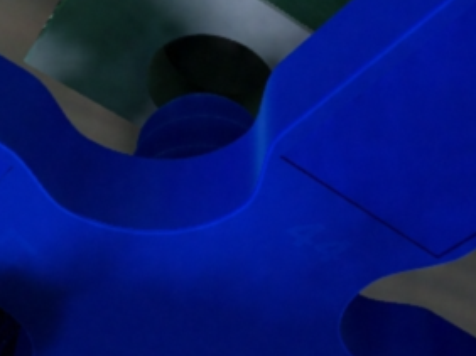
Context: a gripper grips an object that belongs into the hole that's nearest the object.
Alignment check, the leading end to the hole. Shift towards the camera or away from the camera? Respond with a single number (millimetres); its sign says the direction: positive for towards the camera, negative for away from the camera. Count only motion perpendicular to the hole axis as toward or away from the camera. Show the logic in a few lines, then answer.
Leading end at [205, 127], hole at [211, 88]
Gap along the axis ≈ 4.4 mm
Pushed straight in, it lands at [210, 110]
Its miss has a component of 21.8 px away from the camera
Scale that way ≈ 4.27 px/mm
Offset = 21.8 / 4.27 = 5.1 mm
Answer: 5.1
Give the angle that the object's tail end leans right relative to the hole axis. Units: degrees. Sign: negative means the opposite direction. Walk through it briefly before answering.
Leading end at [205, 127]
30 mm back along its center line: [192, 270]
If it were straight, that would be at [166, 268]
The difference has a component of 25.3 px right
At about 7.03 px/mm, that's 25.3 / 7.03 = 3.6 mm
Its tail end leans asin(3.6 / 30) = 7° that way, so its leading end points left
Answer: 7
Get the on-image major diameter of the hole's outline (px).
133
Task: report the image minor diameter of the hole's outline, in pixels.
99
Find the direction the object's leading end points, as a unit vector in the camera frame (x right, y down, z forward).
[-0.01, -0.65, 0.76]
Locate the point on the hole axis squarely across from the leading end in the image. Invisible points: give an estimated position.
[206, 105]
